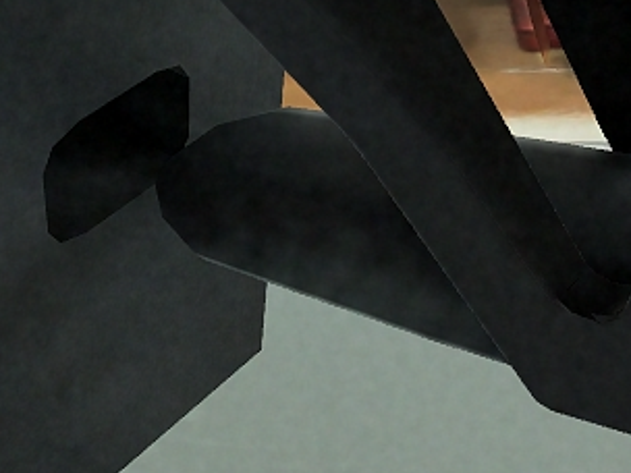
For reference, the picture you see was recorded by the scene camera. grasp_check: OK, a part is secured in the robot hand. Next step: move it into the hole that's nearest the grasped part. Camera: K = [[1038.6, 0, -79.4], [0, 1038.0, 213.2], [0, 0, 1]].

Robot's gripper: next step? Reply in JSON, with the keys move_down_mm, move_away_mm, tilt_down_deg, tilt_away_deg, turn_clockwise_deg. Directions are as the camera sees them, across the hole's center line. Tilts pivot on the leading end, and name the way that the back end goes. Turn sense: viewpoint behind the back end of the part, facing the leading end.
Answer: {"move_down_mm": 2.7, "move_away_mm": -7.8, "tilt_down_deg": 10, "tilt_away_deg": 9, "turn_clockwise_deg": 0}
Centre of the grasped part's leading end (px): (199, 171)
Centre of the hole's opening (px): (120, 153)
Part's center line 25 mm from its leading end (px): (360, 209)
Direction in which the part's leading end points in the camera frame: [-0.58, -0.22, 0.79]
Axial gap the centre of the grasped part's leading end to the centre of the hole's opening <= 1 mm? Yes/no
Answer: No
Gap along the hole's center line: 0.80 cm
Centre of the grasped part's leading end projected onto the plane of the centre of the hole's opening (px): (155, 150)
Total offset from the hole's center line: 0.83 cm
